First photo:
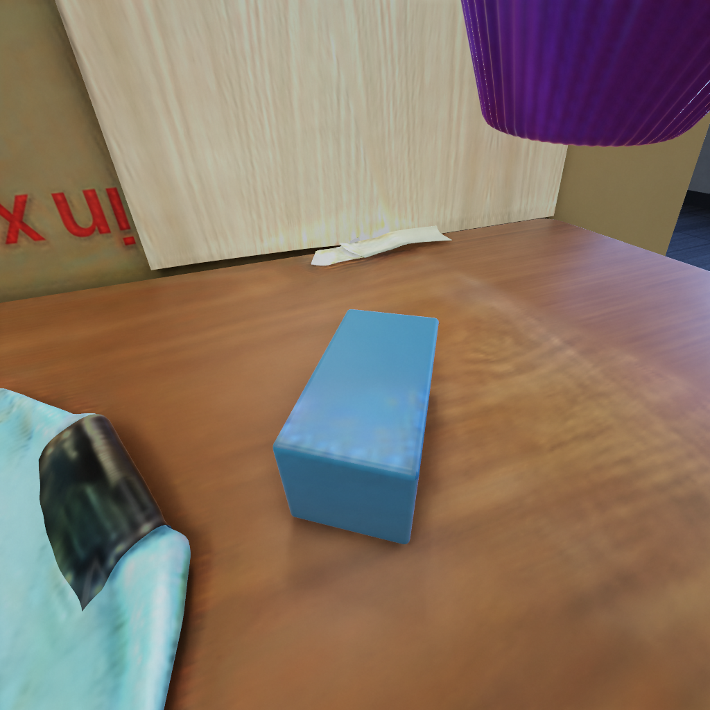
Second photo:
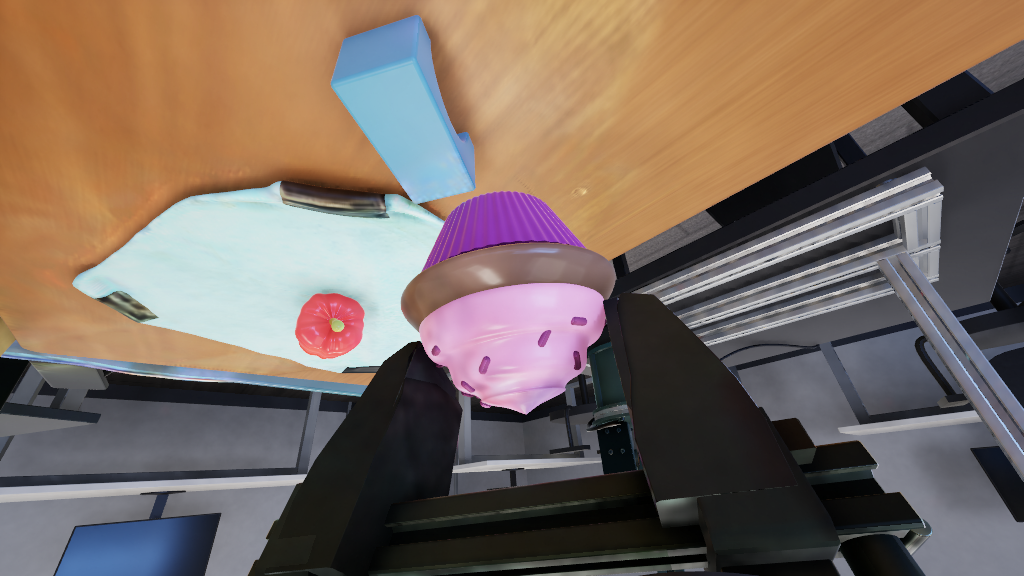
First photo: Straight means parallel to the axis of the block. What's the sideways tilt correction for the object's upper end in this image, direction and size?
Left, 2°
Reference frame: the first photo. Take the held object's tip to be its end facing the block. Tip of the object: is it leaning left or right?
Left.
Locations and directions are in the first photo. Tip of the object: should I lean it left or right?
Right.
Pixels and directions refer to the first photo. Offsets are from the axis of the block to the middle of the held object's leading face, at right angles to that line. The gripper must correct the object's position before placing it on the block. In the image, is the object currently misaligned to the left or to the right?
To the right
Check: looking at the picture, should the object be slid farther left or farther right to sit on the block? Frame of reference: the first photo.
Farther left
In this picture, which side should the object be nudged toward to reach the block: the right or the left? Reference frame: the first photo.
It should be nudged toward the left.
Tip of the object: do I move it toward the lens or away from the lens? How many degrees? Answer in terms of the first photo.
Toward the lens, 7°
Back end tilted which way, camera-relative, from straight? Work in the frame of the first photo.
Toward the camera.
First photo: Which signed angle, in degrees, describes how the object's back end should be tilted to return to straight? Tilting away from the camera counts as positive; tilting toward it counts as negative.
+7°
